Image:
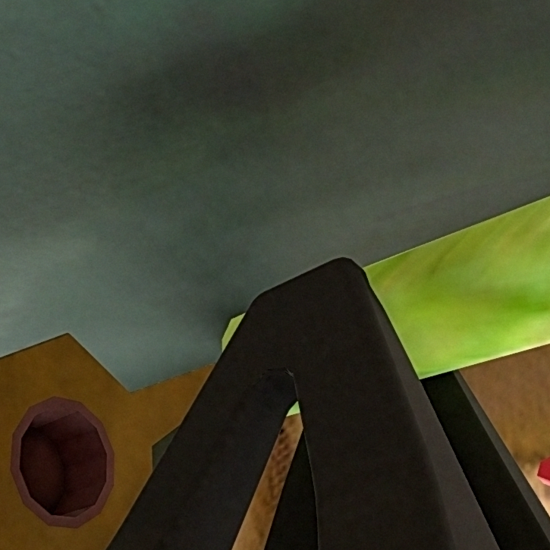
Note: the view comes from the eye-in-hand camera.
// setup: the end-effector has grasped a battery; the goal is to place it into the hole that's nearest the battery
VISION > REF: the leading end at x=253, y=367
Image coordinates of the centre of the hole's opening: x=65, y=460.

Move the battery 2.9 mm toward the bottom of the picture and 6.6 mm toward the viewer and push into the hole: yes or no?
No. Tilt the battery's rear end 2 deg toward the top of the picture and 2 deg away from the viewer, pivoting on its leading end. Then make that move, and push it straight in.
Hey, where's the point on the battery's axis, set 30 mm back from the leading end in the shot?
x=458, y=299
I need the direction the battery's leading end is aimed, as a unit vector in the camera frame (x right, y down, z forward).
[-0.74, 0.36, 0.57]
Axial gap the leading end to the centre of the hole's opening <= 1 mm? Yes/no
no
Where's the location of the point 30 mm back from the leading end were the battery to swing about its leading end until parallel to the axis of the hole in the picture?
x=458, y=288
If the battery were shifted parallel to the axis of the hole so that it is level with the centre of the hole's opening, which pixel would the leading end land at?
x=92, y=428
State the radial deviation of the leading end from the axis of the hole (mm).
7.2 mm
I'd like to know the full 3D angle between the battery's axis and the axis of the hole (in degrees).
3 deg
